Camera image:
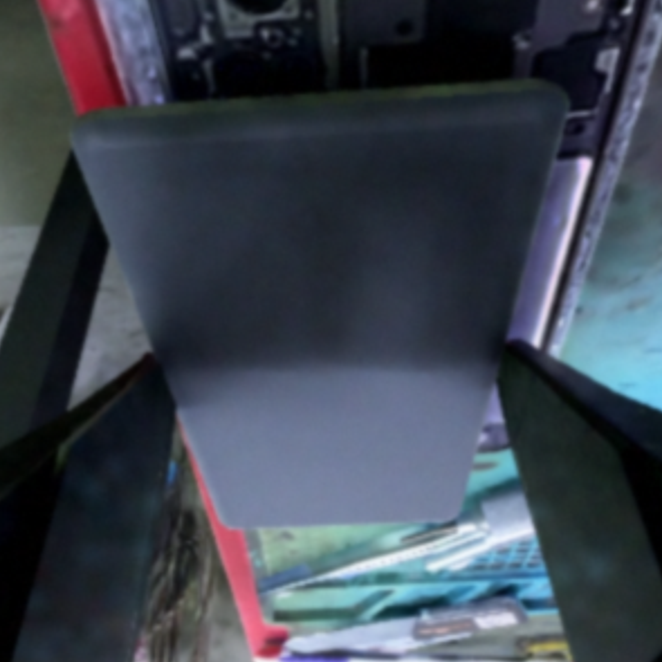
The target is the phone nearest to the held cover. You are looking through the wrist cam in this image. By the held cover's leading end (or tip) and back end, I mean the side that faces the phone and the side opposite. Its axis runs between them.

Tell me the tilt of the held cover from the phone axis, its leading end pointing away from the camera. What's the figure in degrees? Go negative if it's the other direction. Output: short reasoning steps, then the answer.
Leading end at (331, 383)
10 mm back along its center line: (333, 425)
If it were straight, that would be at (333, 425)
The difference has a component of 0.5 px away from the camera
At about 2.4 px/mm, that's 0.5 / 2.4 = 0.2 mm
Its back end leans asin(0.2 / 10) = 1° that way, so its leading end points toward the camera
Final answer: -1
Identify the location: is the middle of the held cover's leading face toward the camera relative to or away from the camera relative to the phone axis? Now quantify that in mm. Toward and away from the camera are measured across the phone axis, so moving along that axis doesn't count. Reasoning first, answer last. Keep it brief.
Leading end at (331, 383), phone at (398, 331)
Gap along the axis ≈ 5.8 mm
Pushed straight on, it lands at (329, 361)
Its miss has a component of 23.2 px away from the camera
Scale that way ≈ 2.61 px/mm
Offset = 23.2 / 2.61 = 8.9 mm
Final answer: Away, 8.9 mm
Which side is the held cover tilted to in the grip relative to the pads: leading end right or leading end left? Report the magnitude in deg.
Unclear from this view: somewhere between 16° left and 16° right. A closer look or another angle would help.
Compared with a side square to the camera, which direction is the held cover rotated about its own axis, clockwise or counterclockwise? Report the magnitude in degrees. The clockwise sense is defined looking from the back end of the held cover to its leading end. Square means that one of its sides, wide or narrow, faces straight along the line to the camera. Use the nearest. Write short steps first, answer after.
Across its leading end, its midline runs from (168, 390) to (495, 376)
Square to the camera, that would run from (168, 390) to (495, 376)
So it's rolled about 0°
Final answer: 0°
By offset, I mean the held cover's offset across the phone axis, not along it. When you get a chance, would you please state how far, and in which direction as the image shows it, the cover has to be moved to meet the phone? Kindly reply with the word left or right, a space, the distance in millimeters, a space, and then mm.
right 15.9 mm
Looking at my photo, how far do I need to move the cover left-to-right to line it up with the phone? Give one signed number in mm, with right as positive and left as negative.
+15.9 mm
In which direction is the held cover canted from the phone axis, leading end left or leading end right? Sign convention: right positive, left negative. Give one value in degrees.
1
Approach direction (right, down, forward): [-0.04, -0.69, 0.72]
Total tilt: 2°
